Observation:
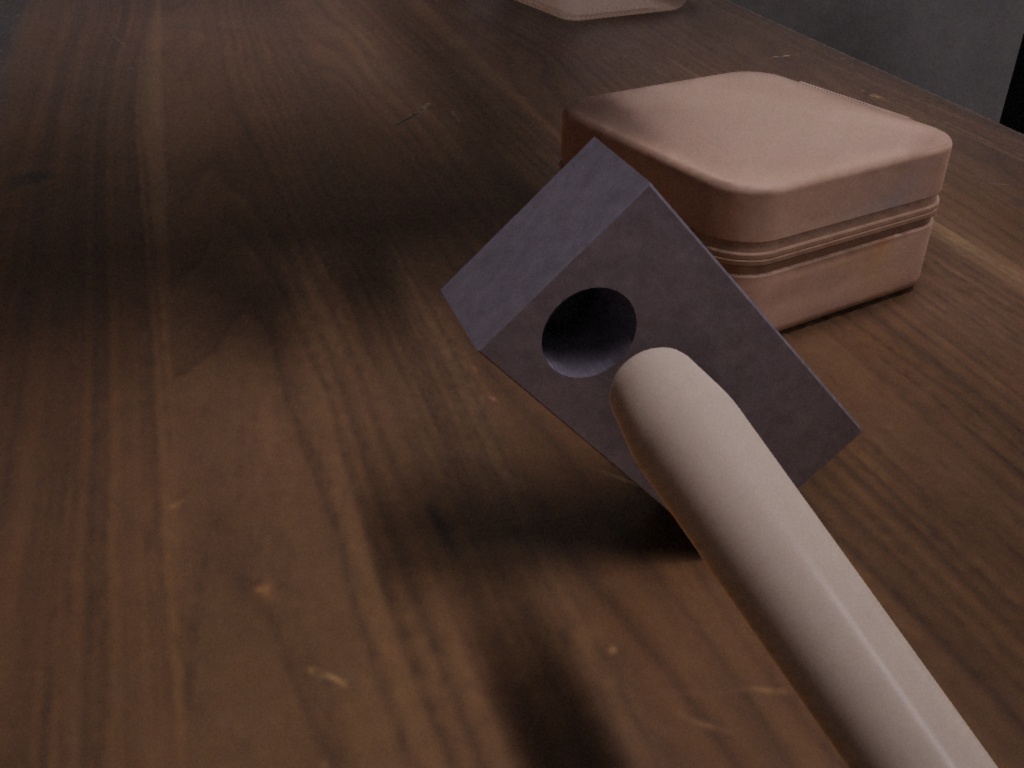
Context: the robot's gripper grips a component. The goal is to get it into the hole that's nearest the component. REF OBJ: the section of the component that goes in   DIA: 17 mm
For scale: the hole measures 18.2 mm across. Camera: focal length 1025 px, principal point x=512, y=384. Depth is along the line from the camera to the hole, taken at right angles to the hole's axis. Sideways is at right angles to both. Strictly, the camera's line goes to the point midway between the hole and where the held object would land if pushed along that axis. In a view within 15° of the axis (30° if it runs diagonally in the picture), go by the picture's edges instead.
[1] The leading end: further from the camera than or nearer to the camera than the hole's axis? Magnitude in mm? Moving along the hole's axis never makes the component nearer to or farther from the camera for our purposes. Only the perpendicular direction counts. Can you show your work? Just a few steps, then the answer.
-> Leading end at x=644, y=375, hole at x=589, y=333
Gap along the axis ≈ 22.6 mm
Pushed straight in, it lands at x=591, y=312
Its miss has a component of 15.8 px nearer to the camera
Scale that way ≈ 4.53 px/mm
Offset = 15.8 / 4.53 = 3.5 mm
Answer: Nearer, 3.5 mm

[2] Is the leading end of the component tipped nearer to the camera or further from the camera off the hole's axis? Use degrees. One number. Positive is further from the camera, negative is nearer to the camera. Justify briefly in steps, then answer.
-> If it were straight, the component would be seen about 41° from end-on
It's seen about 47° from end-on
Its rear end leans 47 - 41 = 6° further from the camera, so its leading end points nearer to the camera
Answer: -6
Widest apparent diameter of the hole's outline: 102 px
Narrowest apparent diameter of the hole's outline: 81 px
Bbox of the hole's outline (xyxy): [541, 287, 636, 377]
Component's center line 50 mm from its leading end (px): x=815, y=617
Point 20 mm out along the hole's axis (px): x=635, y=390
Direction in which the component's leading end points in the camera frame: [-0.33, -0.60, 0.73]
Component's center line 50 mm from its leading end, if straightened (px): x=820, y=584
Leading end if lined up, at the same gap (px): x=642, y=398
